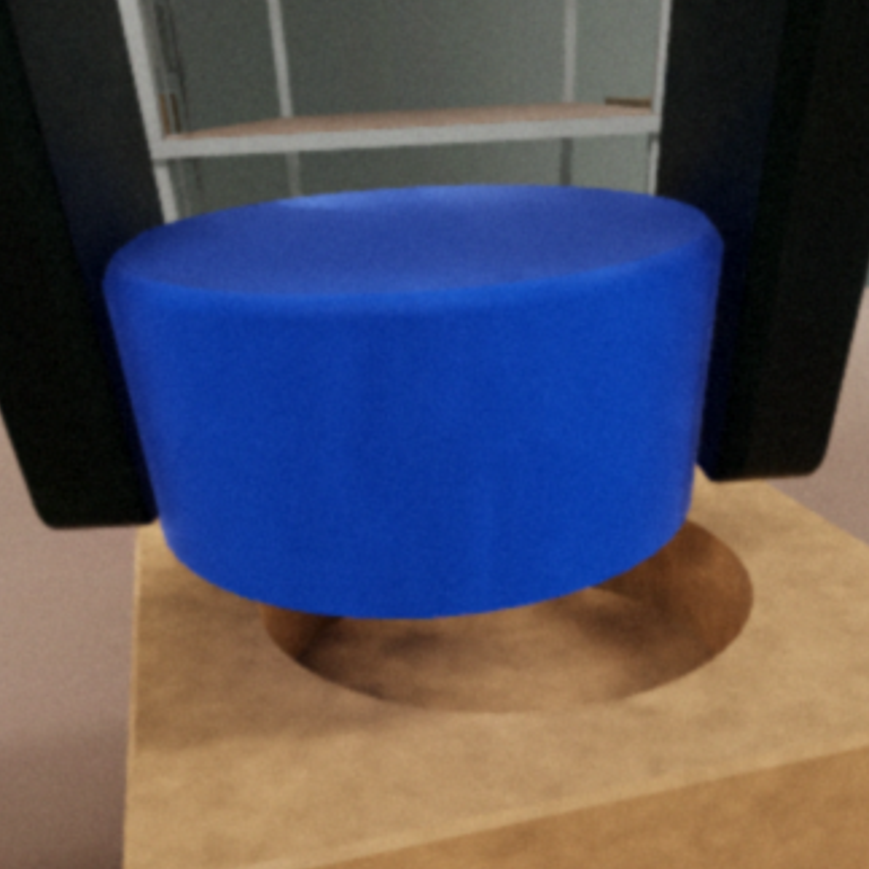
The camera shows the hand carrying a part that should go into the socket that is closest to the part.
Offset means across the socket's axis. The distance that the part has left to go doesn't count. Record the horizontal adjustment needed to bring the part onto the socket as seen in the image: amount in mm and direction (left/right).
6 mm right
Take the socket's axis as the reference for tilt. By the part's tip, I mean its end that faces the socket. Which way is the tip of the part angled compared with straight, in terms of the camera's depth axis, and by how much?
Away from the camera, 2°
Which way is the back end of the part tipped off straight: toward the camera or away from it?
The back end is tipped toward the camera.
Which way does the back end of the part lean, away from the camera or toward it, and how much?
Toward the camera, 2 degrees.
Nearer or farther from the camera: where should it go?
farther
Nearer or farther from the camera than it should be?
nearer
